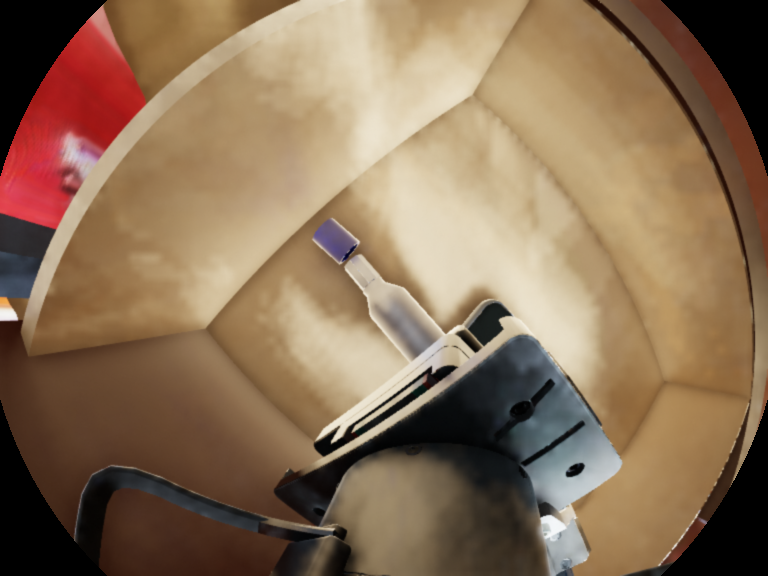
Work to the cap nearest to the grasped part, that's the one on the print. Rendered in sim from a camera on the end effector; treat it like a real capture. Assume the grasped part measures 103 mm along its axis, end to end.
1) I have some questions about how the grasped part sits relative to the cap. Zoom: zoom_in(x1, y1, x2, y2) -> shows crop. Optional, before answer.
zoom_in(310, 220, 430, 340)
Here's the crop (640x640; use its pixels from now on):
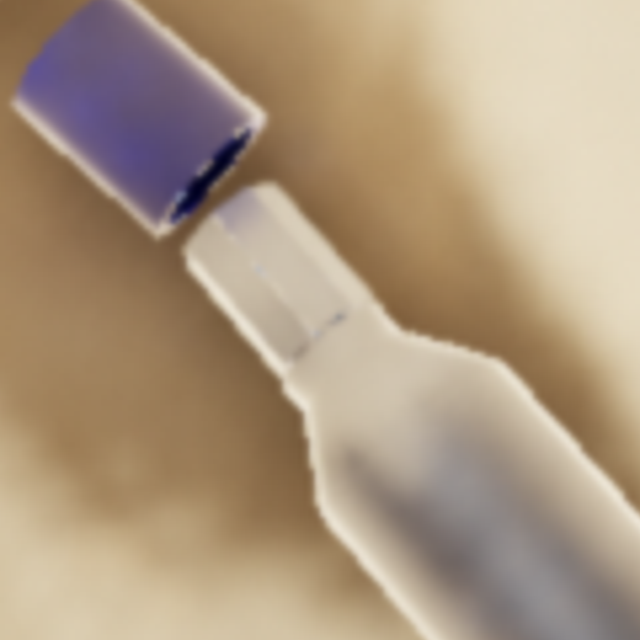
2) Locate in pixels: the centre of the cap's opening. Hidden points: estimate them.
(210, 175)
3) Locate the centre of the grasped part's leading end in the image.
(230, 224)
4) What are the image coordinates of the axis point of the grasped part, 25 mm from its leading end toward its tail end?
(369, 385)
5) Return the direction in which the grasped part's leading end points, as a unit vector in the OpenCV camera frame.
[-0.64, -0.73, 0.22]
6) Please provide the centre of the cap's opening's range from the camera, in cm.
16.5 cm
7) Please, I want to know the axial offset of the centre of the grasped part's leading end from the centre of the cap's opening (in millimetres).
4.8
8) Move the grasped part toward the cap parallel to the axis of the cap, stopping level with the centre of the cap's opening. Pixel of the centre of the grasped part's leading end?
(199, 197)
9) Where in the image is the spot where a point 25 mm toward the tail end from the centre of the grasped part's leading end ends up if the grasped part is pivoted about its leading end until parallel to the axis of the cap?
(393, 369)
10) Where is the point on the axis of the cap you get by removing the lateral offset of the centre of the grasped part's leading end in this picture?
(242, 203)
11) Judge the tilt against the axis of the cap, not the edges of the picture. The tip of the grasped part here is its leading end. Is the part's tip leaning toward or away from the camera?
It's leaning away from the camera.
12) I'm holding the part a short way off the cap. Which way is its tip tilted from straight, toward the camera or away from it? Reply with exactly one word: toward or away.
away
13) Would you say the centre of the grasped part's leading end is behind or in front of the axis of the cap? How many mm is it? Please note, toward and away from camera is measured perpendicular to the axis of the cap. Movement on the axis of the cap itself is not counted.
Can't tell exactly from this view: somewhere between 2.0 mm behind and 20.0 mm behind. I'd look again from closer, or from another side.
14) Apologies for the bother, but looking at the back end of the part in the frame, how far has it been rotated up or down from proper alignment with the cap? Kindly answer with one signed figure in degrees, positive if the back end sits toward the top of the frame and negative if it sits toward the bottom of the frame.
-7°
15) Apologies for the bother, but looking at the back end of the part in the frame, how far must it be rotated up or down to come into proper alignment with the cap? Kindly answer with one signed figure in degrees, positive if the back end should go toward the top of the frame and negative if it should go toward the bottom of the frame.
+7°
